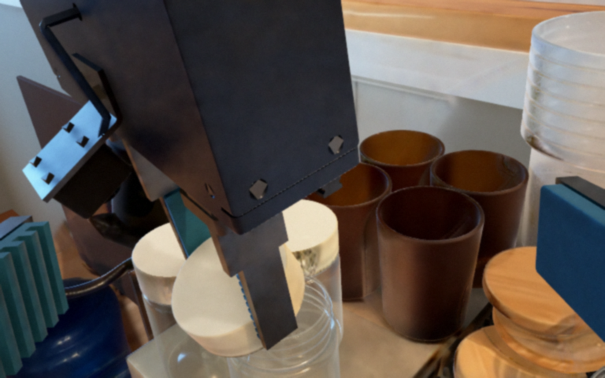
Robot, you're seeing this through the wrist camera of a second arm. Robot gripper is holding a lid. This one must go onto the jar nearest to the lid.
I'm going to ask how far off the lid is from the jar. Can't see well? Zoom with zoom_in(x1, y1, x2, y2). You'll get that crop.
zoom_in(100, 128, 350, 378)
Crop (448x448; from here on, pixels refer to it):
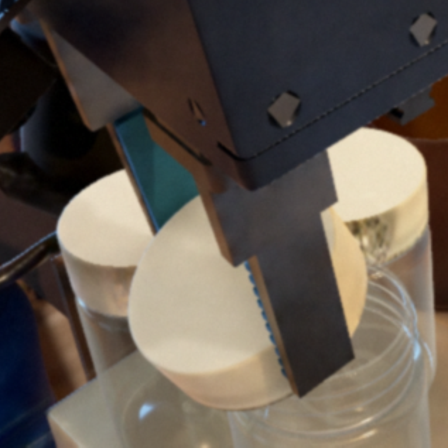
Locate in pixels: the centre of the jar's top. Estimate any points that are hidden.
(316,311)
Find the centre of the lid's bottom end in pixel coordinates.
(264,305)
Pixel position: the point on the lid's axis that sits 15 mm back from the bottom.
(238,276)
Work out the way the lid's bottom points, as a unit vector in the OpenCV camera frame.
[0.38, 0.64, 0.66]
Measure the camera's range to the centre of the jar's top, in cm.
28.2 cm
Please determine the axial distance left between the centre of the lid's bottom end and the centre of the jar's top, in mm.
13.8
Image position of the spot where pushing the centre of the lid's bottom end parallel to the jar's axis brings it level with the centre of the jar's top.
(270,342)
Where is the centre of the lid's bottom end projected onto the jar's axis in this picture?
(311,274)
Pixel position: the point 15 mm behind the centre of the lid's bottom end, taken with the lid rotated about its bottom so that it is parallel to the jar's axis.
(257,262)
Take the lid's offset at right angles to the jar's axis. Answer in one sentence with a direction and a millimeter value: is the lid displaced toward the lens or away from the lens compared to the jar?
It is displaced 9.4 mm toward the lens.
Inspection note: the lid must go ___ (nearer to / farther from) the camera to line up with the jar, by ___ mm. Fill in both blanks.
Farther from, 9.4 mm
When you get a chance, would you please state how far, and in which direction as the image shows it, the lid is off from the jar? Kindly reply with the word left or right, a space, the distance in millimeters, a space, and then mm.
left 14.2 mm
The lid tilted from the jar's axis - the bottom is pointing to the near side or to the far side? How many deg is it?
12 deg to the far side
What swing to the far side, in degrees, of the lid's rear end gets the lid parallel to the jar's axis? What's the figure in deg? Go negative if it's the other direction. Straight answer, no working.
12
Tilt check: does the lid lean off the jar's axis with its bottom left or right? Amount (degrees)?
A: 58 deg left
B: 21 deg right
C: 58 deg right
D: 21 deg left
B
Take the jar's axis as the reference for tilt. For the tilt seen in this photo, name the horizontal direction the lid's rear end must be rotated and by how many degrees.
Right, 21°
